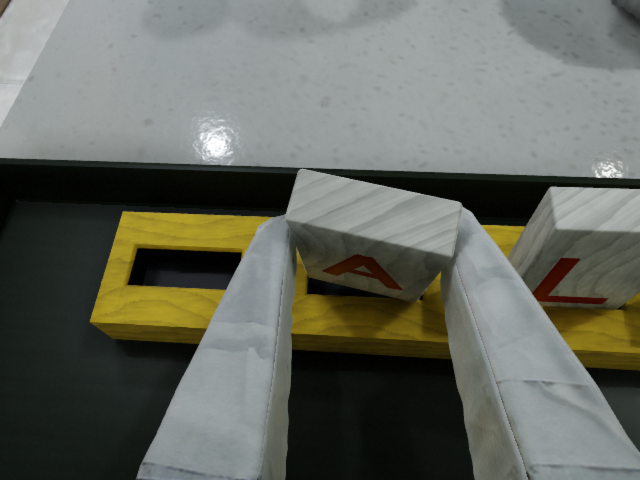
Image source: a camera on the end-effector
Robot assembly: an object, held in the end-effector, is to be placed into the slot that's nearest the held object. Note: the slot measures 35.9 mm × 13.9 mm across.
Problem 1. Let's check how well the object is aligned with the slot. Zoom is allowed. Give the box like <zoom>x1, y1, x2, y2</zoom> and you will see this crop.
<zoom>190, 30, 500, 340</zoom>
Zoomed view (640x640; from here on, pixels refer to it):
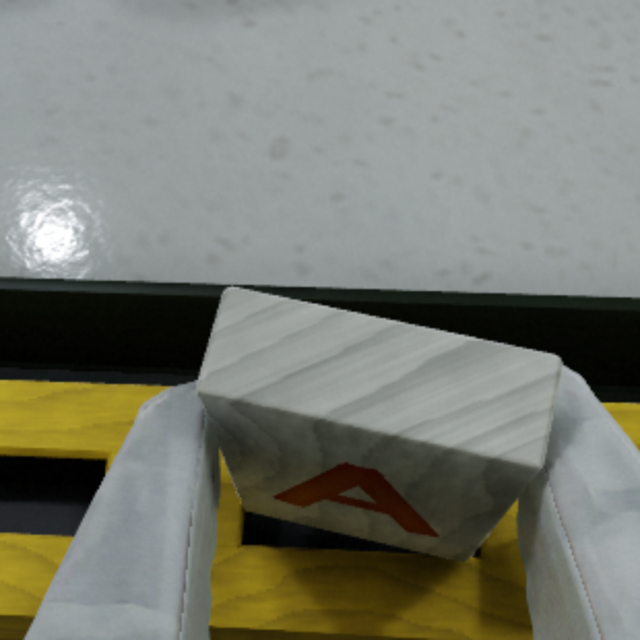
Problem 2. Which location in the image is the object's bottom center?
(362, 498)
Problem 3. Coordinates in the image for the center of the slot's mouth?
(361, 507)
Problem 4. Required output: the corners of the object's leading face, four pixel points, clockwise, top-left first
(260, 434), (484, 485), (468, 564), (240, 510)
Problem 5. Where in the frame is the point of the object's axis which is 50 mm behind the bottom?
(375, 392)
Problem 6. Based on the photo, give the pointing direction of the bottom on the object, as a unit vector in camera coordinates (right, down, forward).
[0.06, 0.27, 0.96]
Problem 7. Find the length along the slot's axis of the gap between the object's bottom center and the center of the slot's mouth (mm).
4.1 mm
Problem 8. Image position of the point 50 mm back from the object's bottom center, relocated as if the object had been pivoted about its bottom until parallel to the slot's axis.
(372, 301)
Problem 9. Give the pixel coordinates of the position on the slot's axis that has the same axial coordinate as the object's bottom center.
(362, 495)
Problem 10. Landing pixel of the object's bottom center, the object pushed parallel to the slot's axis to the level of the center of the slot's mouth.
(361, 509)
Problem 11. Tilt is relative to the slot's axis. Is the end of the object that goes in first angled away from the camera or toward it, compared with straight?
away
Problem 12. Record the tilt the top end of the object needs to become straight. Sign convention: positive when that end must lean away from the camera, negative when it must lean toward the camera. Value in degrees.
12°
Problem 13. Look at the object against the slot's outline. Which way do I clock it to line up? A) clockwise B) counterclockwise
B
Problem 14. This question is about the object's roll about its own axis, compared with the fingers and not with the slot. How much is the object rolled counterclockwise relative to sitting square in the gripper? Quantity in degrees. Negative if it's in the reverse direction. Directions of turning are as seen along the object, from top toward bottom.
-14
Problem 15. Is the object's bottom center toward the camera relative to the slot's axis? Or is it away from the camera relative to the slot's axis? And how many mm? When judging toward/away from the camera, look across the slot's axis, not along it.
toward, 0.4 mm
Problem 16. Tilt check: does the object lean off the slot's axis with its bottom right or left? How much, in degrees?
left, 1 degree
